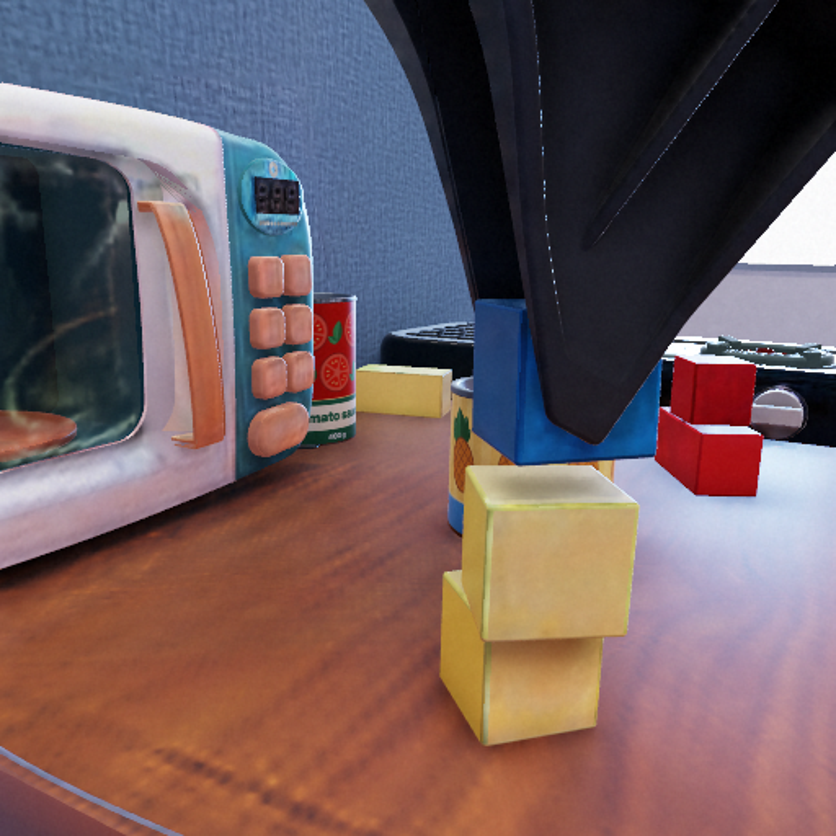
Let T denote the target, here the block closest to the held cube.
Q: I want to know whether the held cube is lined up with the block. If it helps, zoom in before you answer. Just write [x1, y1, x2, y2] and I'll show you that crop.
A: [330, 240, 730, 640]
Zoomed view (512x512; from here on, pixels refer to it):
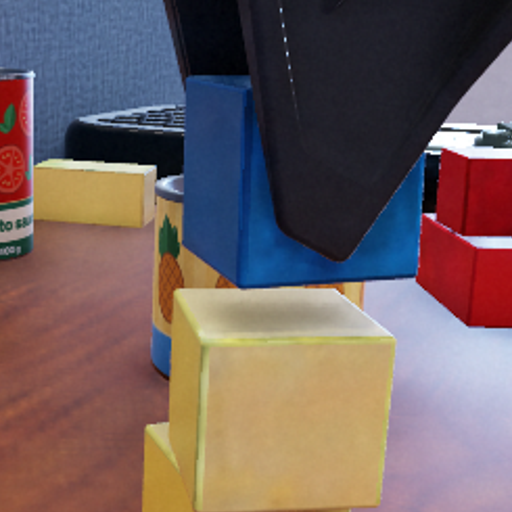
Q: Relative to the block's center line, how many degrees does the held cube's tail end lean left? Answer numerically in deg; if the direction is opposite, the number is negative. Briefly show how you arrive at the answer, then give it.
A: Lower end at (292, 262)
10 mm back along its center line: (295, 202)
If it were straight, that would be at (296, 202)
The difference has a component of 1.2 px left
At about 6.32 px/mm, that's 1.2 / 6.32 = 0.2 mm
Its tail end leans asin(0.2 / 10) = 1° that way, so its lower end points right
=> 1
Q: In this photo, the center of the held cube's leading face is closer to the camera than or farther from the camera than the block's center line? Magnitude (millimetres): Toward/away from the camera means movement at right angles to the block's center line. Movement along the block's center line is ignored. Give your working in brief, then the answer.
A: Lower end at (292, 262), block at (275, 310)
Gap along the axis ≈ 8.7 mm
Pushed straight on, it lands at (289, 313)
Its miss has a component of 1.9 px closer to the camera
Scale that way ≈ 1.75 px/mm
Offset = 1.9 / 1.75 = 1.1 mm
=> Closer, 1.1 mm
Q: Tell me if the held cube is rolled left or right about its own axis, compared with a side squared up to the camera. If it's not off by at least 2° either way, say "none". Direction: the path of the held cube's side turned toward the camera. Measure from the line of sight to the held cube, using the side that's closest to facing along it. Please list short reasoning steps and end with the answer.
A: Across its lower end, its midline runs from (206, 267) to (375, 257)
Square to the camera, that would run from (202, 257) to (386, 267)
So it's rolled about 24° right
=> Right
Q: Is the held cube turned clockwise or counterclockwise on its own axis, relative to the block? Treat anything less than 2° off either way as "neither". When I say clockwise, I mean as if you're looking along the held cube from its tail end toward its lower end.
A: Counterclockwise
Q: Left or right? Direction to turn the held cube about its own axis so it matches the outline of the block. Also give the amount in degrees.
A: Left, 6°
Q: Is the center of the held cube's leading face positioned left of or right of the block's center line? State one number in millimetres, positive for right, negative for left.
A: 2.3
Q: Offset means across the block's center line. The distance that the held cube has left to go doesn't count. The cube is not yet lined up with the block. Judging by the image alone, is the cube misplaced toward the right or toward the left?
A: Toward the right
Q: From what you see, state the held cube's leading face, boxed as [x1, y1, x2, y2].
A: [180, 238, 421, 291]
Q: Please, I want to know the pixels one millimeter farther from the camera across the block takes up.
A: 1.7
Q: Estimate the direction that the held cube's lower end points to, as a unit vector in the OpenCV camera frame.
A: [-0.01, 0.98, 0.21]
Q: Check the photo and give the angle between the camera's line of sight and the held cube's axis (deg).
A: 76°
